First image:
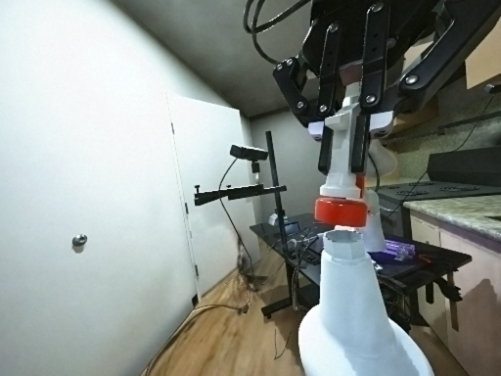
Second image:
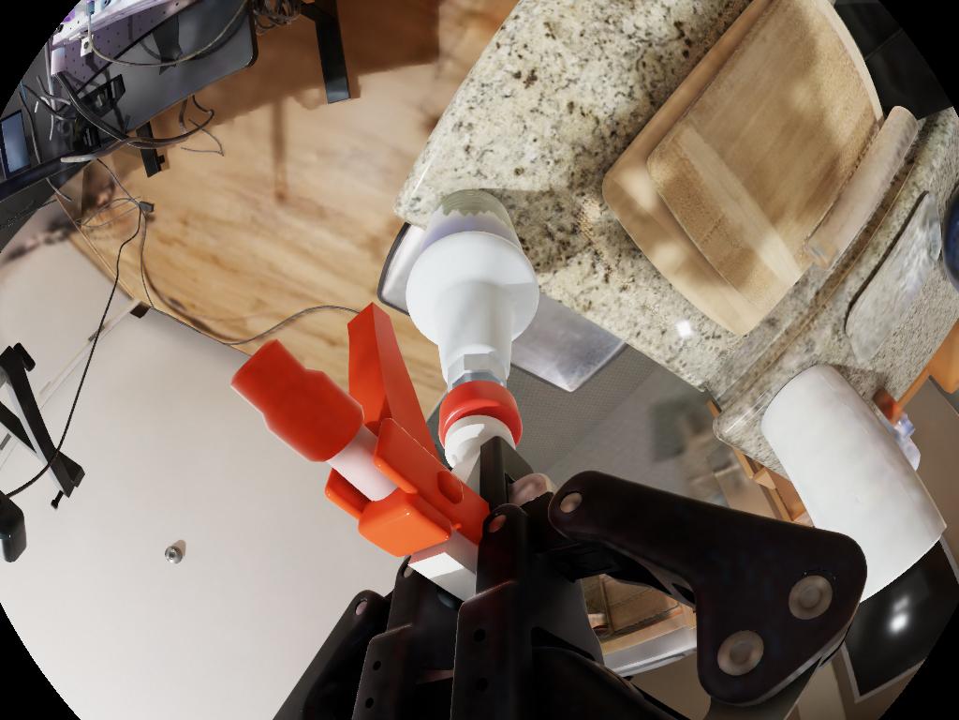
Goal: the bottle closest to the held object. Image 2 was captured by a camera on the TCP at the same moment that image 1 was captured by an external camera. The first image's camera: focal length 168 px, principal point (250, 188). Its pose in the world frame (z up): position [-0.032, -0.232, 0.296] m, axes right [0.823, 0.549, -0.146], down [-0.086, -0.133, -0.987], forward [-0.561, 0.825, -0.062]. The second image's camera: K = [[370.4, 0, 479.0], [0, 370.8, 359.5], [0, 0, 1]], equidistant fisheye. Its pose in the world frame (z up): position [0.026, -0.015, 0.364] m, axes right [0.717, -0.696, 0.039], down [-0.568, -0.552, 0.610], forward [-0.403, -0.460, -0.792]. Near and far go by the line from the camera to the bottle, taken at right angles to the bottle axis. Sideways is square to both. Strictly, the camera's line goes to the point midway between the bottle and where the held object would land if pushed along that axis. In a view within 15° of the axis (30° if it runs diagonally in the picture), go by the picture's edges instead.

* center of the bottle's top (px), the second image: (477, 392)
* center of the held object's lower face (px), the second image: (478, 414)
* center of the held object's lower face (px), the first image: (338, 220)
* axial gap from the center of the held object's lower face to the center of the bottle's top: 11.7 mm
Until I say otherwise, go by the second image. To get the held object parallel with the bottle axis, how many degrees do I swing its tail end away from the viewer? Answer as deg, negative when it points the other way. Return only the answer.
11
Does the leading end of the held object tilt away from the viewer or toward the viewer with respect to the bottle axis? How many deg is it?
away, 11 deg
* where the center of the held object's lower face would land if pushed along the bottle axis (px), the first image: (340, 236)
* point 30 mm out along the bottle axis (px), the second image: (479, 445)
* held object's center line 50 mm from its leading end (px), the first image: (344, 151)
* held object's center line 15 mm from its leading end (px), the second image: (481, 436)
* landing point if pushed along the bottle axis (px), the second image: (477, 395)
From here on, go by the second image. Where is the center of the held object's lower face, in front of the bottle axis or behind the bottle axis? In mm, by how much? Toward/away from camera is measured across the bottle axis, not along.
behind, 1.9 mm
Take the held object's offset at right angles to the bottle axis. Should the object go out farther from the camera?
No
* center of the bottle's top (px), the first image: (342, 235)
